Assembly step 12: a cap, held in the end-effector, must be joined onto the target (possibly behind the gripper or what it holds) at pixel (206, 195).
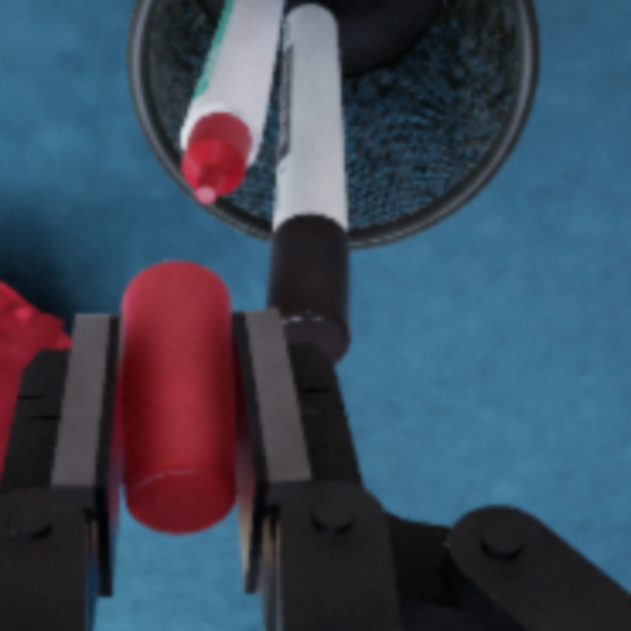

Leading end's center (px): [176, 304]
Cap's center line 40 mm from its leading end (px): [180, 482]
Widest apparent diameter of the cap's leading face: 109 px
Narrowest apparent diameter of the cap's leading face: 87 px
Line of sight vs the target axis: 29°
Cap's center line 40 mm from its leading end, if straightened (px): [135, 478]
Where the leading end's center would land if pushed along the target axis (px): [194, 219]
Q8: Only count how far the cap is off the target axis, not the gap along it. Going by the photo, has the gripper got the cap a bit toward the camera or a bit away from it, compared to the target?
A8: A bit away from the camera, 6 mm.
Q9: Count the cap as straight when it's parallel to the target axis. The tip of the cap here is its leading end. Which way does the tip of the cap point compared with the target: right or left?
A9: Left
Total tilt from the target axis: 8°
